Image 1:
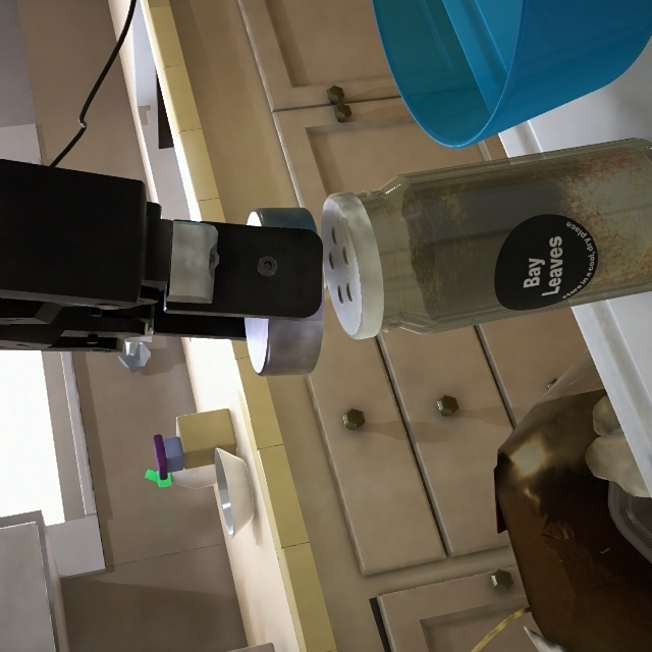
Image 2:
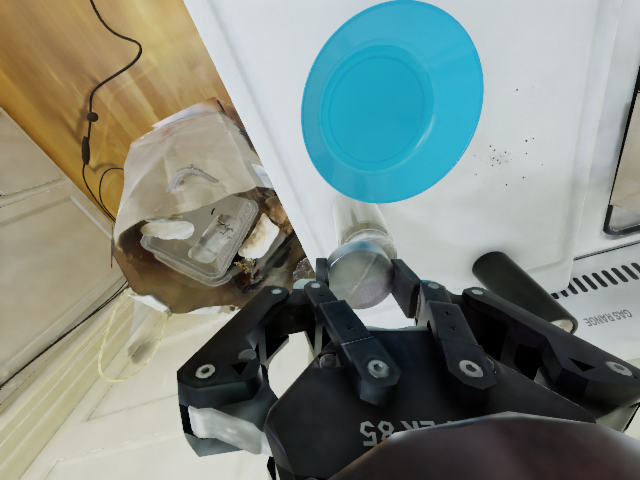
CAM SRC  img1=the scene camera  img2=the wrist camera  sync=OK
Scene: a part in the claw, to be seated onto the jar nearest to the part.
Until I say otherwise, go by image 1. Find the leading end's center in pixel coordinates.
[306, 291]
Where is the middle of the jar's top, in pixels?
[340, 267]
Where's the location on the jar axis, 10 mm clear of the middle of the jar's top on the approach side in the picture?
[303, 274]
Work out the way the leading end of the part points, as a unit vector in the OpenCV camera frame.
[0.97, -0.03, 0.22]
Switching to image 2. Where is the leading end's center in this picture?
[356, 270]
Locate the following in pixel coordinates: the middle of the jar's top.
[370, 260]
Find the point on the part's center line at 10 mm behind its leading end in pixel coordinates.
[359, 278]
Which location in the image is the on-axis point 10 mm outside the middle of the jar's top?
[372, 268]
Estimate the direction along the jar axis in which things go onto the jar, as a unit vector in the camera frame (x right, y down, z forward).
[-0.01, -0.52, 0.86]
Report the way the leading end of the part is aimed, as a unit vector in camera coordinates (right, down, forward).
[-0.02, -0.38, 0.92]
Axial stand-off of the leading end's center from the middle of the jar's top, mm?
7.8 mm
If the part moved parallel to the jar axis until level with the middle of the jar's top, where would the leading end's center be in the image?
[355, 263]
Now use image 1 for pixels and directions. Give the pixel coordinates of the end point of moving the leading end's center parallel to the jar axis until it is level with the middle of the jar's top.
[334, 286]
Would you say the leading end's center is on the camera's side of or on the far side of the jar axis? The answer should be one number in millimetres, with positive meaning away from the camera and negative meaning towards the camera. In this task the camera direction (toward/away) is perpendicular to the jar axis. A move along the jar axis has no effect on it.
+9.5
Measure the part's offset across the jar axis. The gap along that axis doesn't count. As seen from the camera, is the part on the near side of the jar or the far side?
far
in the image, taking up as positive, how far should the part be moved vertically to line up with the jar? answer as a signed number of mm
+4.5 mm
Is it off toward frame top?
No
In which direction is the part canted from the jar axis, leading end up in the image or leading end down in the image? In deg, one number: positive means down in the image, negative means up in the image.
+8
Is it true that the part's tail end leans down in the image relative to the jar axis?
no
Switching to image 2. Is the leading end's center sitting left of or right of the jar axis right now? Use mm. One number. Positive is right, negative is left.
-10.5
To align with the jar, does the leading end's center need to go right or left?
right
